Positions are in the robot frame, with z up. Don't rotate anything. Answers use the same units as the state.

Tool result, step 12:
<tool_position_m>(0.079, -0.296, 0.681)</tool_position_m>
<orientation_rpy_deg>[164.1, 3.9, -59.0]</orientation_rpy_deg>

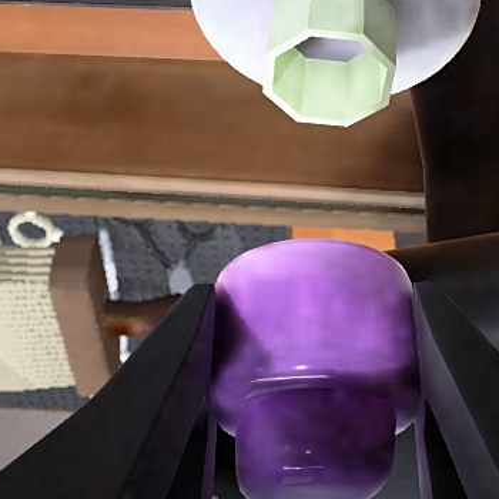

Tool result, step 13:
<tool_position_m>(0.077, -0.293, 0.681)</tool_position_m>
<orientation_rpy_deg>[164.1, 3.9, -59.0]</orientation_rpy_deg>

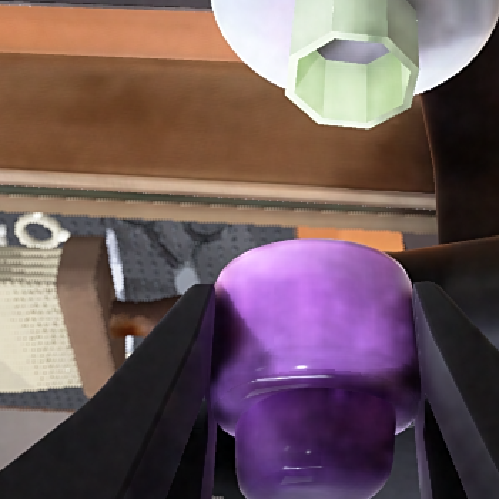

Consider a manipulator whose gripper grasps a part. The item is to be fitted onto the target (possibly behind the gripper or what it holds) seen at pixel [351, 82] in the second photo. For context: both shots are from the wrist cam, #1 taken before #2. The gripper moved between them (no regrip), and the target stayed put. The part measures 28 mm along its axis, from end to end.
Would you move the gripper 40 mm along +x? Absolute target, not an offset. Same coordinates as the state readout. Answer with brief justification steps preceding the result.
Now at (0.077, -0.293, 0.681)
Move by (0.040, 0.000, 0.000)
x: 0.077 + 0.040 = 0.117
y: -0.293 + 0.000 = -0.293
z: 0.681 + 0.000 = 0.681
=> (0.117, -0.293, 0.681)
